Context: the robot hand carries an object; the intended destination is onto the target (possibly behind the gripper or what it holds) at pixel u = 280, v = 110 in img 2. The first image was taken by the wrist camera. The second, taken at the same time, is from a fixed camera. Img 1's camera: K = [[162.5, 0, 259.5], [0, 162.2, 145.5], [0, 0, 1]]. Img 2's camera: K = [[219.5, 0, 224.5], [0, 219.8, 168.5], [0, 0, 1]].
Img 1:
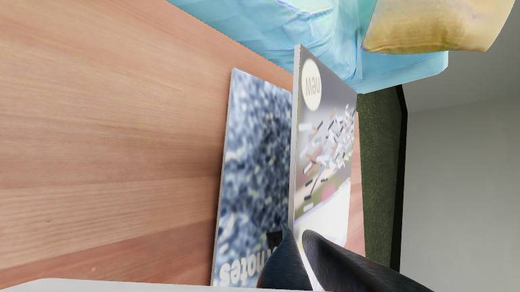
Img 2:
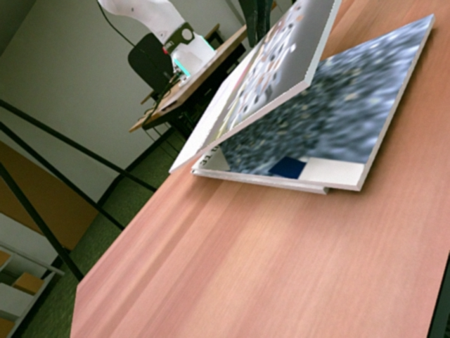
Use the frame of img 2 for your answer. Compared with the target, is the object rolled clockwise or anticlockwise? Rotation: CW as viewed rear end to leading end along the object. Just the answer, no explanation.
Anticlockwise
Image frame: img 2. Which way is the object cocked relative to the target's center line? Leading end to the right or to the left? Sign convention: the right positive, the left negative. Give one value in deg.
+11.1
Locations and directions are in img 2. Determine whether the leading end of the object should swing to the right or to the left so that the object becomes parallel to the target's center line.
Left
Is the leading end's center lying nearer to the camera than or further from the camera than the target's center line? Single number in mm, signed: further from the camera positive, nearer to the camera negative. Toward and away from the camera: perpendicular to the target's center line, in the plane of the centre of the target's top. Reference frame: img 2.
-8
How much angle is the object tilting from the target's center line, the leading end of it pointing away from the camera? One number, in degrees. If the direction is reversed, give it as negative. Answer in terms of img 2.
-0.8
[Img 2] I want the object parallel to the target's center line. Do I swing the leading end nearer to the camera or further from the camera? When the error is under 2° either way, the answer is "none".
none
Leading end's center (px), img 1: [329, 184]
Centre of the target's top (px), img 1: [284, 177]
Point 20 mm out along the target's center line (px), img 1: [295, 178]
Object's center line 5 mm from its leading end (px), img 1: [333, 185]
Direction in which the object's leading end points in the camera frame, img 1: [-0.75, -0.08, 0.65]
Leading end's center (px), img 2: [242, 86]
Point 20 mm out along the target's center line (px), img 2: [271, 98]
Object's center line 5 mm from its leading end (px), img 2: [239, 83]
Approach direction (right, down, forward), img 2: [0.65, 0.65, 0.40]
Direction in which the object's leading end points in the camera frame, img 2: [0.78, 0.53, 0.32]
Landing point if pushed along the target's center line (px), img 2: [269, 121]
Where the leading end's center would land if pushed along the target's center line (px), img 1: [292, 180]
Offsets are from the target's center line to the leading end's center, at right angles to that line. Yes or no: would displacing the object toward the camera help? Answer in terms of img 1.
Yes
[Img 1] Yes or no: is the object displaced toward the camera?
No
